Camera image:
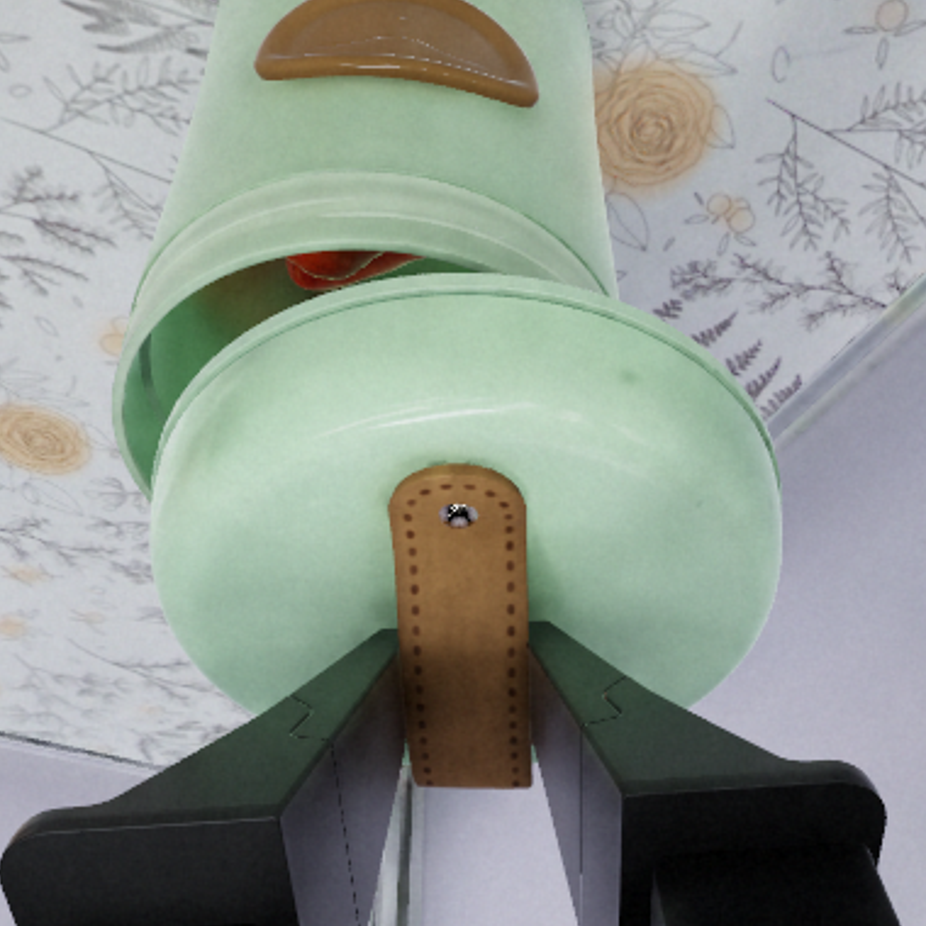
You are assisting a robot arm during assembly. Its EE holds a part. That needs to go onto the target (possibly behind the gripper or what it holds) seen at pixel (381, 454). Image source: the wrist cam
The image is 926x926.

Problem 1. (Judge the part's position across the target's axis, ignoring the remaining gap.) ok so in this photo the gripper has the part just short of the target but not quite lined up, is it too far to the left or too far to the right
too far to the right

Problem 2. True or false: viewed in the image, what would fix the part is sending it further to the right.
False

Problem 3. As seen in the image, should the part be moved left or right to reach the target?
Left

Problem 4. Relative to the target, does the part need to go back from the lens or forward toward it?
Back from the lens, 10.7 mm.

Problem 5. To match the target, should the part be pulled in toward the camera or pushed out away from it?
Pushed out
